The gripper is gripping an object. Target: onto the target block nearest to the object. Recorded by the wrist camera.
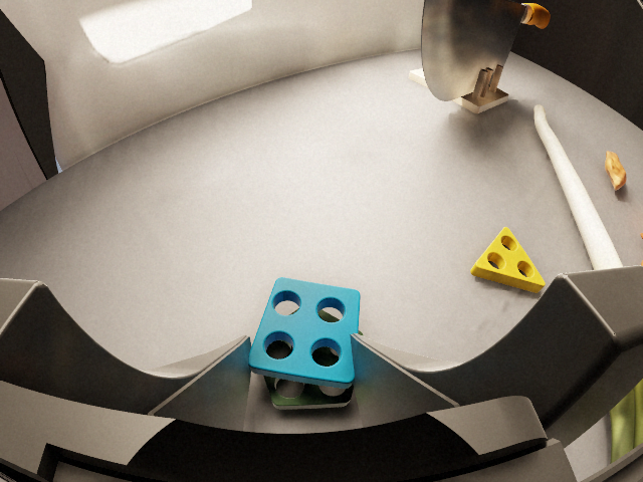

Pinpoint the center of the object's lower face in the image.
(308, 334)
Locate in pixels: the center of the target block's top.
(309, 355)
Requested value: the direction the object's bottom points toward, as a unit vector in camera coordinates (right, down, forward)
[-0.05, 0.66, 0.75]
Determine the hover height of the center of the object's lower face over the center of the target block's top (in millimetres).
6
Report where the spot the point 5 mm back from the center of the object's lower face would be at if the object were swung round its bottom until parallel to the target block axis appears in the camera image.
(308, 329)
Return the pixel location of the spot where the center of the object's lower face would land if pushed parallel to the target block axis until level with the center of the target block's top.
(307, 339)
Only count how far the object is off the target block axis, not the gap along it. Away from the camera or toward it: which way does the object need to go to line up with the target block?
toward
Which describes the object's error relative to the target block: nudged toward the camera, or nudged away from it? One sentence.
It's nudged away from the camera.
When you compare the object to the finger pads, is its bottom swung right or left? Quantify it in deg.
0 degrees
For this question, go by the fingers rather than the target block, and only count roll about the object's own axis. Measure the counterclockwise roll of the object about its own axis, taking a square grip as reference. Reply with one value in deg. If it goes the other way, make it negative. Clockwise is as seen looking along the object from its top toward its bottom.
-12
